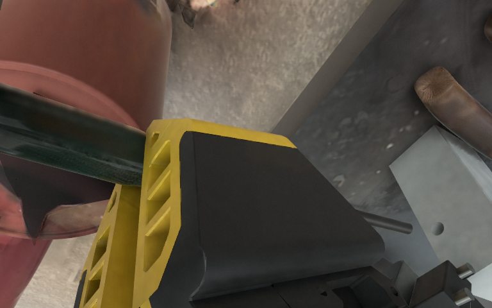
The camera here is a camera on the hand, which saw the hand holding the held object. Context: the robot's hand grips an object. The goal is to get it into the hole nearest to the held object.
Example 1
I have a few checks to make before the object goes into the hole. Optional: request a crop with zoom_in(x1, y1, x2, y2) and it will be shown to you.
zoom_in(350, 160, 470, 280)
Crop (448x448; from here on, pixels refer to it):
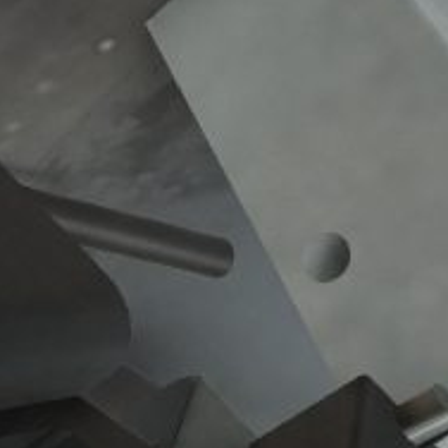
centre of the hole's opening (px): [326, 257]
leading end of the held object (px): [220, 258]
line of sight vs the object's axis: 39.3 deg
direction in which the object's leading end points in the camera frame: [0.84, 0.27, 0.46]
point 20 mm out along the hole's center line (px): [213, 208]
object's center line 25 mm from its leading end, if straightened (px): [69, 196]
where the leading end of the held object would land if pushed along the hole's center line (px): [284, 284]
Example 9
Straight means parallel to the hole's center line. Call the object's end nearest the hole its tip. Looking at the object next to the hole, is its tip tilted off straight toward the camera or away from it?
Its tip is tilted off away from the camera.
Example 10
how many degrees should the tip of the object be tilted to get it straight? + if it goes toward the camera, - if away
+2.2°
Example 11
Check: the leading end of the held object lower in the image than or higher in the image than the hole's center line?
lower
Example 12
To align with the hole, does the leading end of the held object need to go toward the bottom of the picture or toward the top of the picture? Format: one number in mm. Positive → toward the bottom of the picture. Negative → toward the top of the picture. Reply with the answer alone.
-5
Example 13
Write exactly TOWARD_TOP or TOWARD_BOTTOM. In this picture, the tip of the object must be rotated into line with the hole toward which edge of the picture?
TOWARD_BOTTOM
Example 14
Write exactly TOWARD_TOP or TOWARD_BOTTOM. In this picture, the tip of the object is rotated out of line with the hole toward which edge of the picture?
TOWARD_TOP
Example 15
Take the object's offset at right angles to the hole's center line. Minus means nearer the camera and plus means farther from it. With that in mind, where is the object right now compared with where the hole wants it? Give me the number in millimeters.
+4 mm
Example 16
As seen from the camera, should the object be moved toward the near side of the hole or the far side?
near
